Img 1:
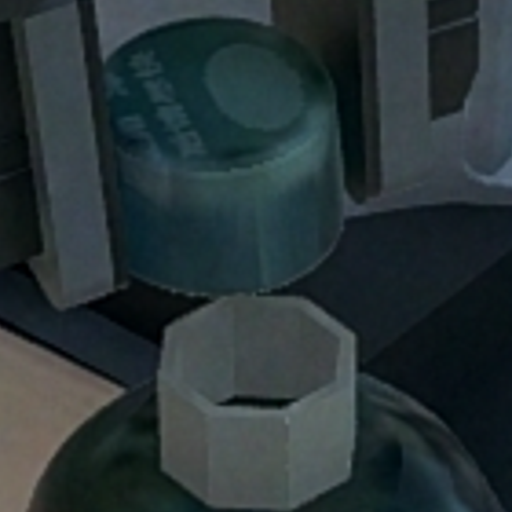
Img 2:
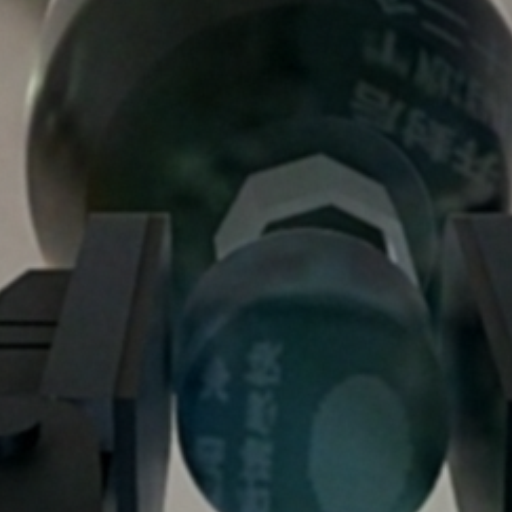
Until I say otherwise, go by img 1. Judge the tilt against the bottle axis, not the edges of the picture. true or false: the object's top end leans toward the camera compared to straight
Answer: true

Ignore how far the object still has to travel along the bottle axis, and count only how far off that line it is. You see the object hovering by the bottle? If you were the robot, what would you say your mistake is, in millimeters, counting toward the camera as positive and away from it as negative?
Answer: +1.2 mm

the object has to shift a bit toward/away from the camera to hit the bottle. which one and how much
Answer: away, 1.2 mm

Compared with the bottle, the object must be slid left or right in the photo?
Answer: Right

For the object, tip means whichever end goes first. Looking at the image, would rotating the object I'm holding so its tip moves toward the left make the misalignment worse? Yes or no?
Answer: No

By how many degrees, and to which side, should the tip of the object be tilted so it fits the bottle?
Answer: 3° to the left
